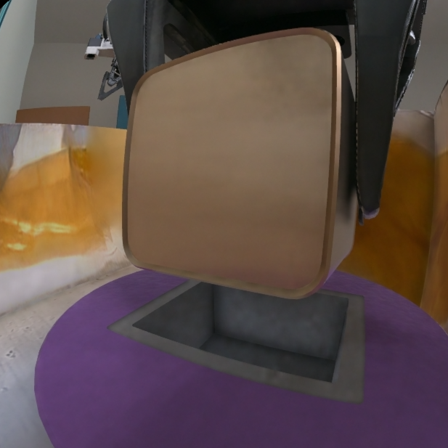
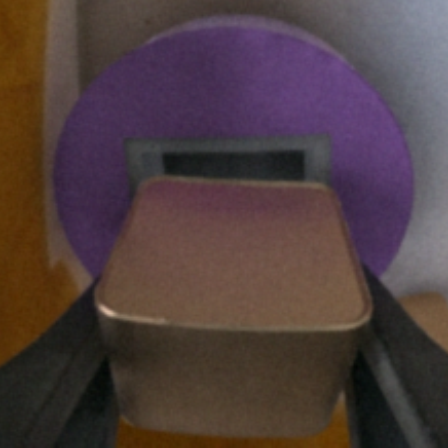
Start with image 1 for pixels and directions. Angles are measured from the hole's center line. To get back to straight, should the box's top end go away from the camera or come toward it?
Toward
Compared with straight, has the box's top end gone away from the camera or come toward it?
Away
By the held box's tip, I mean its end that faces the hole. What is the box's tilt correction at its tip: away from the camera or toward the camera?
The tip needs 4° away from the camera.
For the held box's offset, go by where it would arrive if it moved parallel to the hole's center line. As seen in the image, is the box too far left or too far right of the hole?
Too far left
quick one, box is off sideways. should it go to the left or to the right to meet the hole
to the right
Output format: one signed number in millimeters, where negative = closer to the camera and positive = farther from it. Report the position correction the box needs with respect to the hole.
-1.2
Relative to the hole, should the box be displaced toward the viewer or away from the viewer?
Toward the viewer
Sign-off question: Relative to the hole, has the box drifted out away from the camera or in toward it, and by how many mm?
Out away from the camera, 1.2 mm
